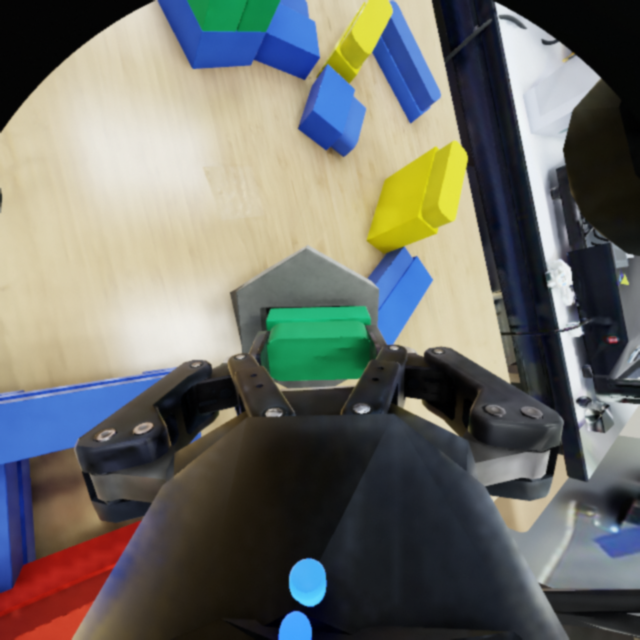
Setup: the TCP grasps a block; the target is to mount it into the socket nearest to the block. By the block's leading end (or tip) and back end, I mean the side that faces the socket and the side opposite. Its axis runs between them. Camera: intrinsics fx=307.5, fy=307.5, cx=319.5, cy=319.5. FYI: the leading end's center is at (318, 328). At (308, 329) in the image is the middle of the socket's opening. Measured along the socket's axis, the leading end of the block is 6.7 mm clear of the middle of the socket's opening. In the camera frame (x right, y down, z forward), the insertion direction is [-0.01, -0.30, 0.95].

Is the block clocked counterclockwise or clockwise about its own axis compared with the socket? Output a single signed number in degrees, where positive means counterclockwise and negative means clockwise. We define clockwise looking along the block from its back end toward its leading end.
0.4
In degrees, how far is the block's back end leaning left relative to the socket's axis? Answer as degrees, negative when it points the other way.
-0.5
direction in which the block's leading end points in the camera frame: [-0.02, -0.41, 0.91]
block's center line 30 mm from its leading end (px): (319, 351)
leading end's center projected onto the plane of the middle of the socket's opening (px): (318, 325)
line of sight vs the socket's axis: 19.3 degrees
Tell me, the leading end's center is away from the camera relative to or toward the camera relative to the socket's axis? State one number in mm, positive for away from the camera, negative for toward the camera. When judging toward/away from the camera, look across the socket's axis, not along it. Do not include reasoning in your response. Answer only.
-3
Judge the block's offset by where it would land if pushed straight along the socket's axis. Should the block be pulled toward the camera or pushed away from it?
pushed
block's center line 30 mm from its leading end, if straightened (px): (319, 345)
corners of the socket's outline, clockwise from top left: (260, 307), (356, 305), (355, 351), (263, 353)
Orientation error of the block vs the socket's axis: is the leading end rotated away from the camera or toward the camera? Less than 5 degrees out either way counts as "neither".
toward
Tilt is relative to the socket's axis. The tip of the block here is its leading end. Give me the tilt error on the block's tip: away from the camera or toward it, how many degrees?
Toward the camera, 6.6°
